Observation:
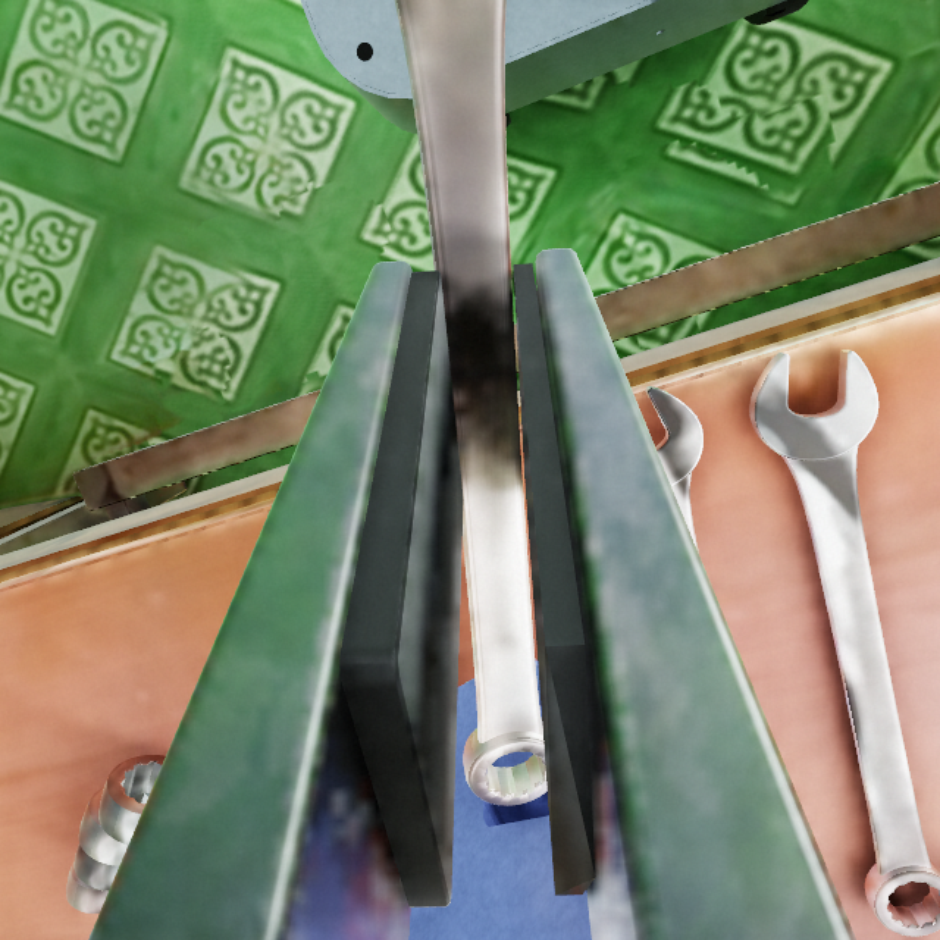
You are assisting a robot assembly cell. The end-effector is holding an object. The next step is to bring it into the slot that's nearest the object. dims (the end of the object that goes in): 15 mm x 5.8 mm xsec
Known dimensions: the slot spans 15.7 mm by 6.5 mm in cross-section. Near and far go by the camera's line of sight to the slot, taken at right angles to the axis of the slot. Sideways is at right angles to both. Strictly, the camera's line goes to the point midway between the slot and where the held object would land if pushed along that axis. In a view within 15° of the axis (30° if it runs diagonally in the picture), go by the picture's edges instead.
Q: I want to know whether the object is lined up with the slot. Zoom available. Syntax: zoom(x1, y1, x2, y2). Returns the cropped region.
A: zoom(330, 450, 820, 940)
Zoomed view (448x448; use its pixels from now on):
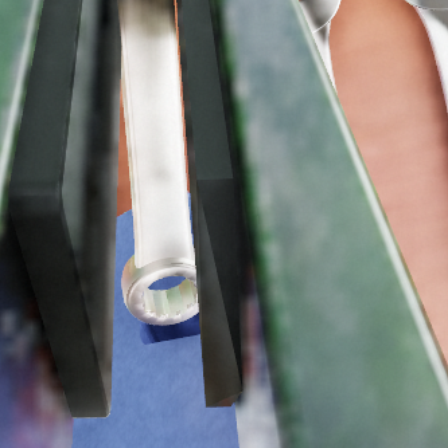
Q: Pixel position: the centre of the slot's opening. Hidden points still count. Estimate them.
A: (180, 321)
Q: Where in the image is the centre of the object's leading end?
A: (169, 313)
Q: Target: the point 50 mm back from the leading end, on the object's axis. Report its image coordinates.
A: (147, 70)
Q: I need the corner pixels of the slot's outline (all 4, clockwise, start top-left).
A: (139, 312), (219, 297), (223, 330), (140, 345)
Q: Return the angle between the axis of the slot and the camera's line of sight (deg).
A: 34°
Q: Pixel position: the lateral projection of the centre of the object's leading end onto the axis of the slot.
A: (166, 293)
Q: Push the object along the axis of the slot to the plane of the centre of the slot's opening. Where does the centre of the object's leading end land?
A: (183, 341)
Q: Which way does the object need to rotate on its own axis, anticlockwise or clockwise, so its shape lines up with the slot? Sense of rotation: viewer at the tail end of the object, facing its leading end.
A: clockwise
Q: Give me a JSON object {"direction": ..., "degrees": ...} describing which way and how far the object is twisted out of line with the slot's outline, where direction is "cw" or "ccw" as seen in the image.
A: {"direction": "ccw", "degrees": 9}
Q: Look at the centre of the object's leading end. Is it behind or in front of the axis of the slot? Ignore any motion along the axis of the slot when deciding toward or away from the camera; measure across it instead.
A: in front
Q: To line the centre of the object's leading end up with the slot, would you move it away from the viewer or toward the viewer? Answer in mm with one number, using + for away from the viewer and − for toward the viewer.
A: 3.9
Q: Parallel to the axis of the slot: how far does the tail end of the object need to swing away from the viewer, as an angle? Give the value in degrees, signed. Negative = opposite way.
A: -2
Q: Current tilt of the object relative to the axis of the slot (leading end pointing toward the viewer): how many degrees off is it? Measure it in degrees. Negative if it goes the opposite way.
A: 2
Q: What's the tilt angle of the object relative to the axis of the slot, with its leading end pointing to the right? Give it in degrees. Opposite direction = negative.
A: -14
